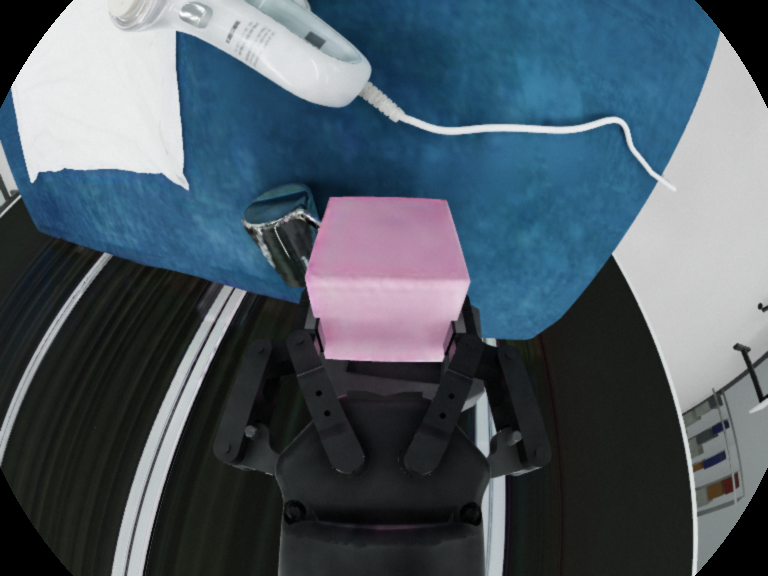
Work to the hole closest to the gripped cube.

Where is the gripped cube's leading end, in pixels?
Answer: x=384, y=316
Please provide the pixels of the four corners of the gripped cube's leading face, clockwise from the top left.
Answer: x=337, y=278, x=432, y=280, x=442, y=362, x=325, y=359
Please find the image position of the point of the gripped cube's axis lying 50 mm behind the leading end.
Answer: x=387, y=258
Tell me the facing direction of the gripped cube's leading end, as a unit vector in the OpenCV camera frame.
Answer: [-0.03, 0.68, 0.73]
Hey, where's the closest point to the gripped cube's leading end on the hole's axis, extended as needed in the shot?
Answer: x=401, y=312
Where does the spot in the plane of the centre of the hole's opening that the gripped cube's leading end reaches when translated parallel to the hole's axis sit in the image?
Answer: x=383, y=341
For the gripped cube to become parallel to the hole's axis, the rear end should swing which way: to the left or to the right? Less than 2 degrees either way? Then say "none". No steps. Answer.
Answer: none
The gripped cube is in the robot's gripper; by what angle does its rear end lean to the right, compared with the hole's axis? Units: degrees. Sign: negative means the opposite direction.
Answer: 0
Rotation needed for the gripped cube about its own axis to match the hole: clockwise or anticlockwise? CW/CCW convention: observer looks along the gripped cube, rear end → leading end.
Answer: Clockwise
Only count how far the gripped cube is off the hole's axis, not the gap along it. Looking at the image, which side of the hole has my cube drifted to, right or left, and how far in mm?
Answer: Left, 11.0 mm
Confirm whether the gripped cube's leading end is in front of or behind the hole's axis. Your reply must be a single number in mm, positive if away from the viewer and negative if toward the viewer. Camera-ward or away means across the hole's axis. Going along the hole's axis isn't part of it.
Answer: -4.3
